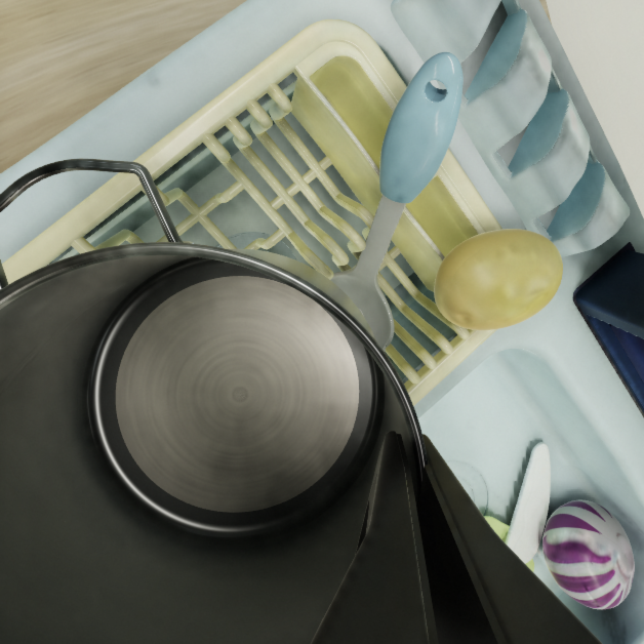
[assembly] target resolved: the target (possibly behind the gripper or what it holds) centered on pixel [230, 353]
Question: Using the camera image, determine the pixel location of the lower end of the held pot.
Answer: (240, 393)
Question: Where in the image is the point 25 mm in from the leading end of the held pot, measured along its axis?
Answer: (222, 421)
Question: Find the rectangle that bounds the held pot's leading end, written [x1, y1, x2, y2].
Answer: [91, 253, 380, 534]
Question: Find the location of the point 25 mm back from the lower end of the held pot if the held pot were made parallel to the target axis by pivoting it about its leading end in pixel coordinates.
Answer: (244, 435)
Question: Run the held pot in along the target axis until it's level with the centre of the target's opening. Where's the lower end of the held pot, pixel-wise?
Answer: (238, 374)
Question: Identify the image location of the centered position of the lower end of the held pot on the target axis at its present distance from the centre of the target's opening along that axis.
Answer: (232, 371)
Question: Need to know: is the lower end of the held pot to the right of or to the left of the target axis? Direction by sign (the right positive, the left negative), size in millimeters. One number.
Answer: +2
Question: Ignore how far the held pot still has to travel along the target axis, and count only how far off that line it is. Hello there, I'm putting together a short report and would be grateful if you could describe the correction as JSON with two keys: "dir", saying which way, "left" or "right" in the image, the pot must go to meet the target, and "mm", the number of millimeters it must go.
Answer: {"dir": "left", "mm": 2}
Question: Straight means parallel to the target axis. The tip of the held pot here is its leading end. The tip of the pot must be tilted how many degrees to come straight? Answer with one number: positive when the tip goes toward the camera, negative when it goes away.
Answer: +11°
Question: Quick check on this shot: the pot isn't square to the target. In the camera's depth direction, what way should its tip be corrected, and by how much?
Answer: Toward the camera, 11°
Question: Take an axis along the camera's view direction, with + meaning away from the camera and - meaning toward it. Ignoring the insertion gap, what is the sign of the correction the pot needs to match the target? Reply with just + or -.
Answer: -
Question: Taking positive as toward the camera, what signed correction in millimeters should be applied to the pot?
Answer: +8 mm
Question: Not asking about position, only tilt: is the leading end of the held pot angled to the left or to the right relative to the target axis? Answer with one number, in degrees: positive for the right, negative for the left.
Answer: +12
